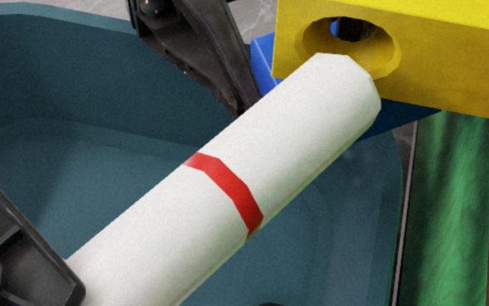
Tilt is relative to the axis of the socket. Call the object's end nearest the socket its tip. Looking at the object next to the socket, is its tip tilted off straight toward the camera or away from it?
Its tip is tilted off away from the camera.

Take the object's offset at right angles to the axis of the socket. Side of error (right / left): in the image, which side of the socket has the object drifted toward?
Right

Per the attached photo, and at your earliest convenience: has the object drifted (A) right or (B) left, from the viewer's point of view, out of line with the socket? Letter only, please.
A

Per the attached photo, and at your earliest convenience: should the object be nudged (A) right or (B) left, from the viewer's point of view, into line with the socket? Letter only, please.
B

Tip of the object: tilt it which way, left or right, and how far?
32° to the left

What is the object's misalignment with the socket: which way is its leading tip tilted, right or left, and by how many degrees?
Right, 32 degrees

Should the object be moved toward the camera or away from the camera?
toward the camera
